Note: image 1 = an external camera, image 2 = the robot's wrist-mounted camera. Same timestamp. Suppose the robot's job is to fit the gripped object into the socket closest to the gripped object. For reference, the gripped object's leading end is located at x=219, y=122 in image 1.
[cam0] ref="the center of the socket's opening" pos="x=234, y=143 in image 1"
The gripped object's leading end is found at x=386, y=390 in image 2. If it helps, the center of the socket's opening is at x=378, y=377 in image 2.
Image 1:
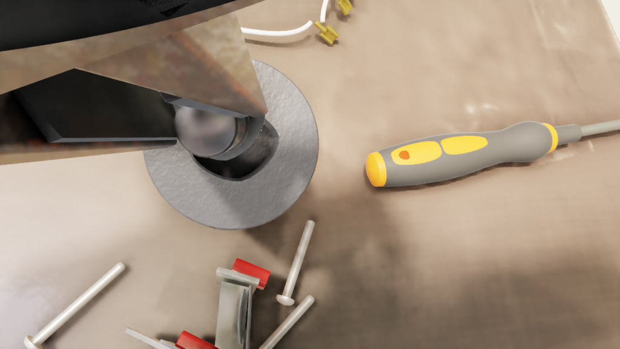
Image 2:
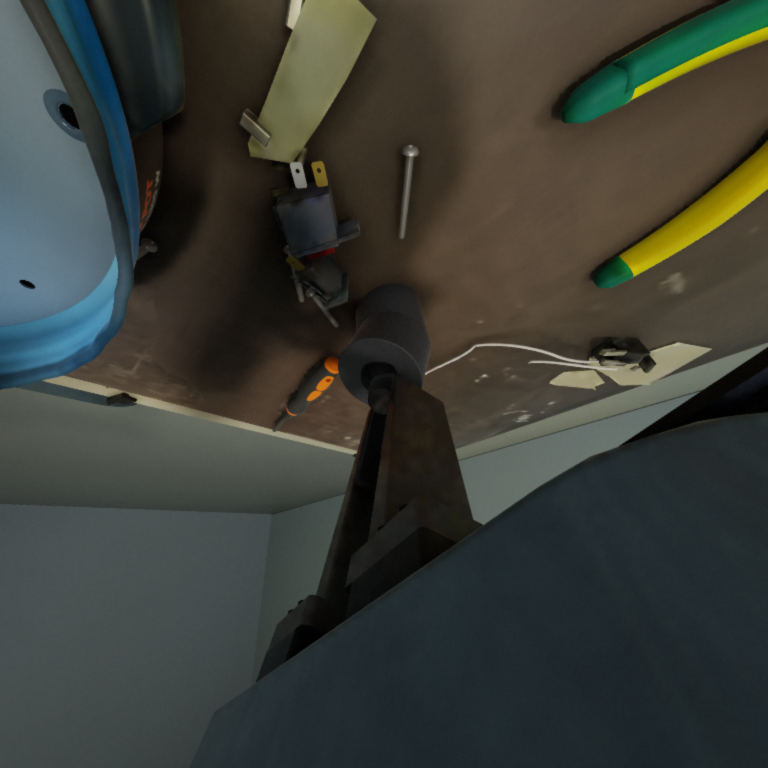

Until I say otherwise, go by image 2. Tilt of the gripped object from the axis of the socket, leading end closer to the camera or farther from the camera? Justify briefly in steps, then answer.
Leading end at x=386, y=390
20 mm back along its center line: x=380, y=407
If it were straight, that would be at x=376, y=415
The difference has a component of 7.7 px closer to the camera
At about 1.36 px/mm, that's 7.7 / 1.36 = 5.7 mm
Its tail end leans asin(5.7 / 20) = 17° that way, so its leading end points farther from the camera
=> farther
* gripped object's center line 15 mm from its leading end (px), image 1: x=204, y=126
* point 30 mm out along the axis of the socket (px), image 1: x=240, y=141
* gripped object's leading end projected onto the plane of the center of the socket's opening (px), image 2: x=390, y=381
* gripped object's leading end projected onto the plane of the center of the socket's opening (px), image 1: x=219, y=123
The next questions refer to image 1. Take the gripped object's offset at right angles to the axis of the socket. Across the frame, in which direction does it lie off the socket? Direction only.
left
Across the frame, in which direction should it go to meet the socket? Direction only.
right
